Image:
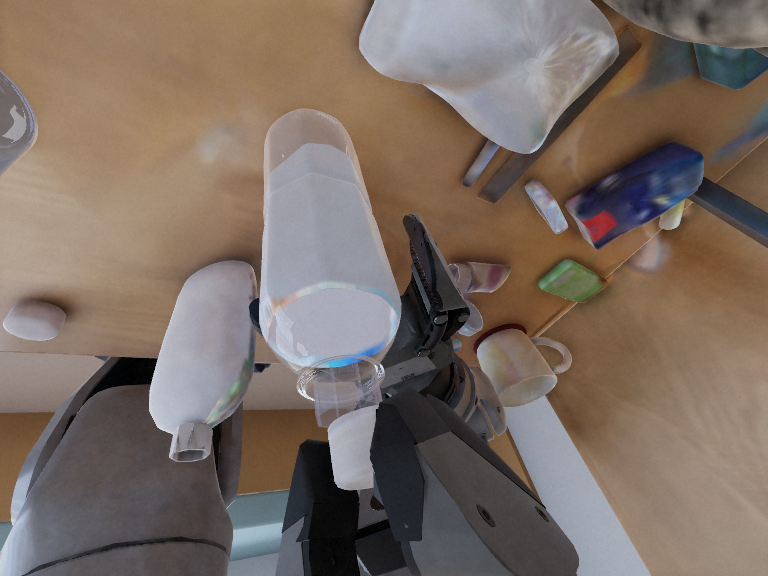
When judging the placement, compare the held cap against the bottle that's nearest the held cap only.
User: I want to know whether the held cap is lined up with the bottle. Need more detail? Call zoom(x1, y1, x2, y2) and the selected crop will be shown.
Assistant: zoom(280, 320, 480, 520)
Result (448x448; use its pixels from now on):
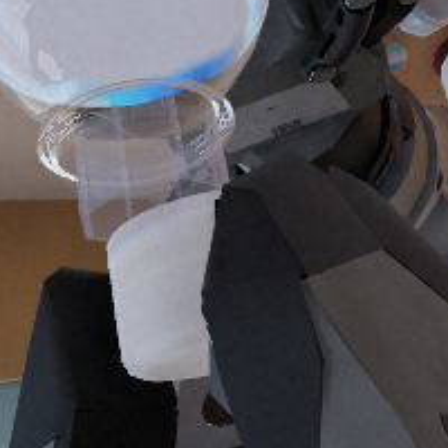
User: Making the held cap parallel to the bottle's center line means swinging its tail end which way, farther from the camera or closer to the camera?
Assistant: closer
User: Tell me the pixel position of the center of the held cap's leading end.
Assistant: [205, 227]
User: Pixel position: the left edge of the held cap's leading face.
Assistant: [107, 248]
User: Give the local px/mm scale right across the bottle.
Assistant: 6.6
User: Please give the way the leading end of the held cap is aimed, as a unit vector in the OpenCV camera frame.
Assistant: [-0.21, -0.76, 0.61]
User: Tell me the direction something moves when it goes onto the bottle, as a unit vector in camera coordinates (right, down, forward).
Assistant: [-0.21, -0.72, 0.66]
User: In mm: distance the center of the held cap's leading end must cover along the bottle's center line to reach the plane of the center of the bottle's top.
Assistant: 3.8 mm
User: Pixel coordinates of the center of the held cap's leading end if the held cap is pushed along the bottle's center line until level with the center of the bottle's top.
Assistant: [201, 203]
